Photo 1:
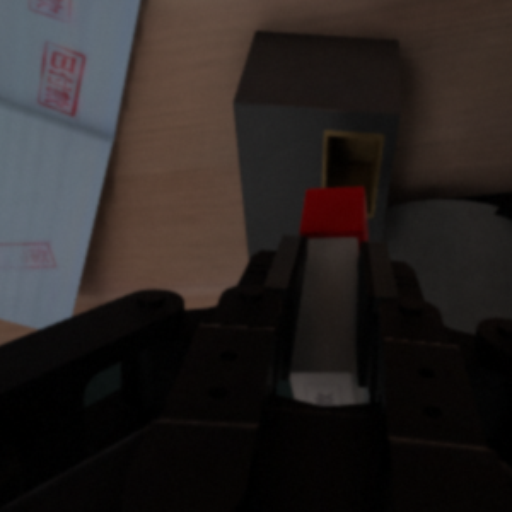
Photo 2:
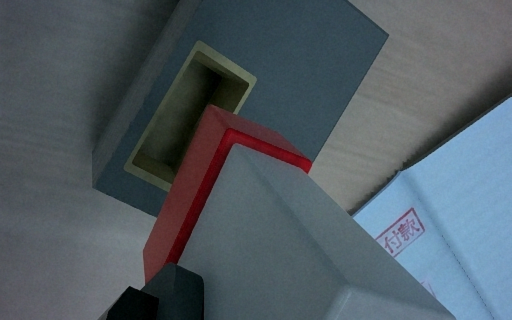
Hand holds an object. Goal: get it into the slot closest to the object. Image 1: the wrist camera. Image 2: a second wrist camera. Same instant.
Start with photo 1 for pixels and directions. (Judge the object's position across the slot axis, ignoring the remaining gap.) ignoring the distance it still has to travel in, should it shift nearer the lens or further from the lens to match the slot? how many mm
further from the lens, 10.5 mm
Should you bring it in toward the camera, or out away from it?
Out away from it
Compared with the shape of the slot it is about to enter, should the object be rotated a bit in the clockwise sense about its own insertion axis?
Yes
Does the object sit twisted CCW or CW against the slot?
It sits twisted 8° CCW.
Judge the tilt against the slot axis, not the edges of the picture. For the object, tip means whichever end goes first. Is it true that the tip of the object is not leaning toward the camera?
Yes
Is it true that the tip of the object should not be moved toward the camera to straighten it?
No
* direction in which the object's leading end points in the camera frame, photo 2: [-0.26, -0.32, 0.91]
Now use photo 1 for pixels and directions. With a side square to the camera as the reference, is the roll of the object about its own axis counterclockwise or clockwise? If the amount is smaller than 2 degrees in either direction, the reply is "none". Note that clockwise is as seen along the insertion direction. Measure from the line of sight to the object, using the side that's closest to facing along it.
counterclockwise
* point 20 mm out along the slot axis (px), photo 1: (347, 214)
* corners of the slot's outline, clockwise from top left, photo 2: (197, 49), (250, 83), (186, 191), (130, 163)
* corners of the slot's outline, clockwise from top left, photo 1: (327, 135), (380, 139), (371, 213), (324, 210)
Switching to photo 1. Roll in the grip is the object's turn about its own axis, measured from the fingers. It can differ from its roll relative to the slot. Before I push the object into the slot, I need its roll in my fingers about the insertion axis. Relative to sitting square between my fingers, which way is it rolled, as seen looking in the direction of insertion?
Counterclockwise
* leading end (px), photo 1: (340, 232)
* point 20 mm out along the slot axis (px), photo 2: (207, 134)
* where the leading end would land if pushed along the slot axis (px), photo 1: (346, 156)
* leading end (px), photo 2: (210, 192)
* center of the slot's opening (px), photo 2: (191, 122)
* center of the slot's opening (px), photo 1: (350, 177)
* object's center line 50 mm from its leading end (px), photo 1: (331, 359)
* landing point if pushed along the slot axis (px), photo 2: (180, 156)
